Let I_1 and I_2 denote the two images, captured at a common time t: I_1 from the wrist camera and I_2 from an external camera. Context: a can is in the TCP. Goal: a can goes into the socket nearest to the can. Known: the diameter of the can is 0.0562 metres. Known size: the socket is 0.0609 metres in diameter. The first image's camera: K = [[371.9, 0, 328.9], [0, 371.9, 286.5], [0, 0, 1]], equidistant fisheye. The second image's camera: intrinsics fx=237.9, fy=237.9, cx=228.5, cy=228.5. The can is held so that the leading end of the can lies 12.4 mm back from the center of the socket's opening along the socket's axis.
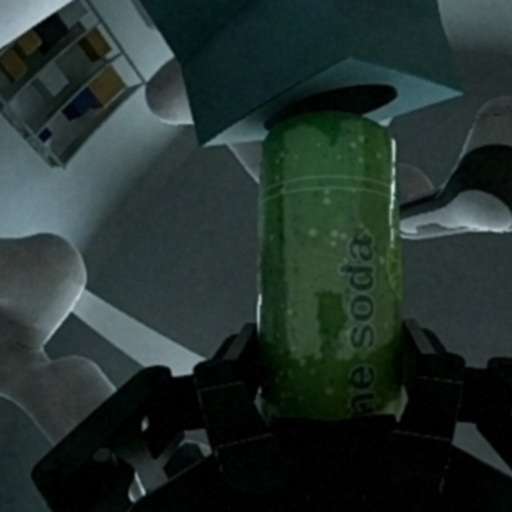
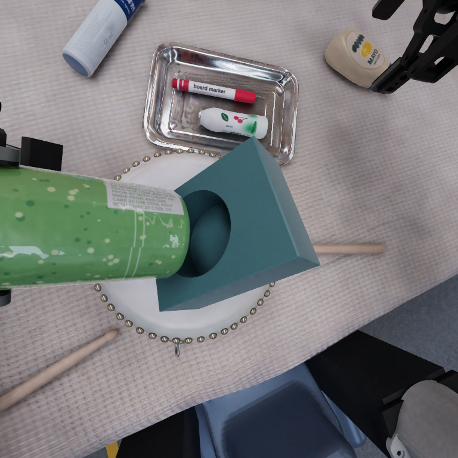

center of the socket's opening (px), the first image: (331, 110)
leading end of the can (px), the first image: (328, 137)
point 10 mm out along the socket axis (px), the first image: (337, 131)
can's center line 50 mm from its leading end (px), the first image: (329, 252)
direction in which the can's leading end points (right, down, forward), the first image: [-0.01, -1.00, 0.05]
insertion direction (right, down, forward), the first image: [-0.26, -0.94, -0.21]
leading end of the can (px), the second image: (174, 233)
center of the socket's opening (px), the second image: (193, 232)
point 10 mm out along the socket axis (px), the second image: (183, 229)
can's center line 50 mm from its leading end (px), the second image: (84, 229)
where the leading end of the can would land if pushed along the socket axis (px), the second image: (187, 237)
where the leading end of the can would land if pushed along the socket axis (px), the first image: (320, 110)
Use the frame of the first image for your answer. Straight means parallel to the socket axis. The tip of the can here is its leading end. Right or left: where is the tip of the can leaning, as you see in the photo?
right
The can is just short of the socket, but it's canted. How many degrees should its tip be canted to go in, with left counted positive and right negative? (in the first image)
+13°
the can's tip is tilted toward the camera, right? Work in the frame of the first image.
no
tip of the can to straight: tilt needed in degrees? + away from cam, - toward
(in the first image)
-17°
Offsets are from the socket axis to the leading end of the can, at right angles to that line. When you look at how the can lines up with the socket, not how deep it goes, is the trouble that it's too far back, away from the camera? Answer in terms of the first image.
No
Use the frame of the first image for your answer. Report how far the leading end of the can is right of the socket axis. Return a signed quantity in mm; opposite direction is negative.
-4.6
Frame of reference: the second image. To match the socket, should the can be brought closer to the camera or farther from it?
Closer
